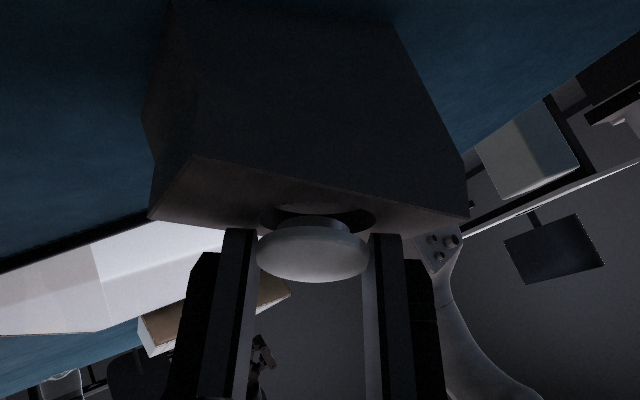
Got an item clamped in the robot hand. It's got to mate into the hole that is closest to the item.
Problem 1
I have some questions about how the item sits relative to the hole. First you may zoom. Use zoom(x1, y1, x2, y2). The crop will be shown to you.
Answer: zoom(160, 100, 390, 330)
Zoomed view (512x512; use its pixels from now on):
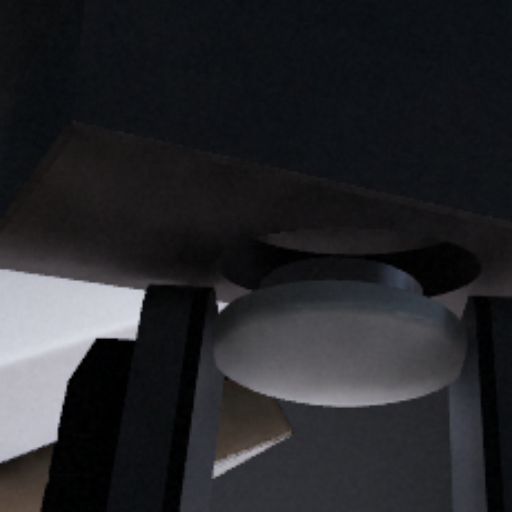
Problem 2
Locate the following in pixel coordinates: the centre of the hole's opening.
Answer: [349, 271]
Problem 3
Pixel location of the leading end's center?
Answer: [341, 295]
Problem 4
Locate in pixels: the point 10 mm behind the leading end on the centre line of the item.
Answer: [338, 376]
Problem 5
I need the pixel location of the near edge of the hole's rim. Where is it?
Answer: [350, 227]
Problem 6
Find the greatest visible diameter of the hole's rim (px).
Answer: 264 px
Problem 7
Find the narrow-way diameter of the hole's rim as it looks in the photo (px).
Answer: 76 px
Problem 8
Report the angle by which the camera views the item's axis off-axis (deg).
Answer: 64°
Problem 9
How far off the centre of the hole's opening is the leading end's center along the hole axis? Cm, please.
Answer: 0.29 cm
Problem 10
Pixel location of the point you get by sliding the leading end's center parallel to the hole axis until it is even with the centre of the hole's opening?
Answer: [341, 271]
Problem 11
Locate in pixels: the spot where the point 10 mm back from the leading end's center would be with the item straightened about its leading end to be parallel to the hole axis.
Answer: [339, 381]
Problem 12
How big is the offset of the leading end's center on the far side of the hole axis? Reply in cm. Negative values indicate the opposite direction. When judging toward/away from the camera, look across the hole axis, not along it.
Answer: 0.04
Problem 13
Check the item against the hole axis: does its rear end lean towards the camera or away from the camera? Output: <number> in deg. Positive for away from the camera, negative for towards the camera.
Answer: -11
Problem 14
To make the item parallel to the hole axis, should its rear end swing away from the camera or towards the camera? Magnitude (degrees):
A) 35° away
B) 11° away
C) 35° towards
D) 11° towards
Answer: B
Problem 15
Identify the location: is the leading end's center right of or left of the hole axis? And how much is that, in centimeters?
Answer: left, 0.09 cm
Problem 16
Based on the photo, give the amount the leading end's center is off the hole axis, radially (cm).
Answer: 0.10 cm
